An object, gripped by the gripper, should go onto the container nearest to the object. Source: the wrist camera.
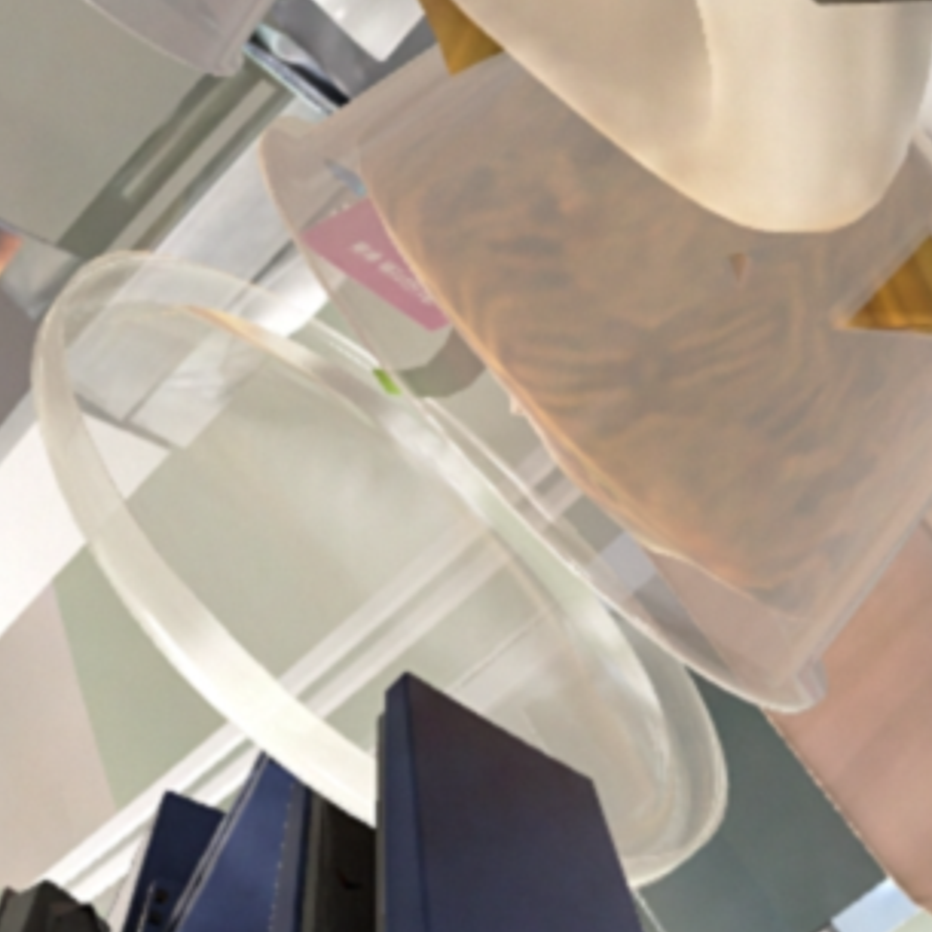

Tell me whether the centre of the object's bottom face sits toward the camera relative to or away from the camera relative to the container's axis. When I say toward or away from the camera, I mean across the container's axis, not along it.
toward
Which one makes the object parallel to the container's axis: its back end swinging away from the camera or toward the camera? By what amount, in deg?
0°
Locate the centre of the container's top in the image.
(551, 406)
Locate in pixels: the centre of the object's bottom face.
(423, 522)
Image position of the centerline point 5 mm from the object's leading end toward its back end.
(403, 543)
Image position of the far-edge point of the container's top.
(586, 372)
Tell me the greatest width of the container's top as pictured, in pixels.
799
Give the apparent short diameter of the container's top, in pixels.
152
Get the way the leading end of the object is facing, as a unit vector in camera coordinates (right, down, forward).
[0.65, -0.76, -0.09]
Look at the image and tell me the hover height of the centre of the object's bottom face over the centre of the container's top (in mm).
25.6
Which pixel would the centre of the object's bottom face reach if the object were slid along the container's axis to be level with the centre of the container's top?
(541, 412)
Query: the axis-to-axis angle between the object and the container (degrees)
5
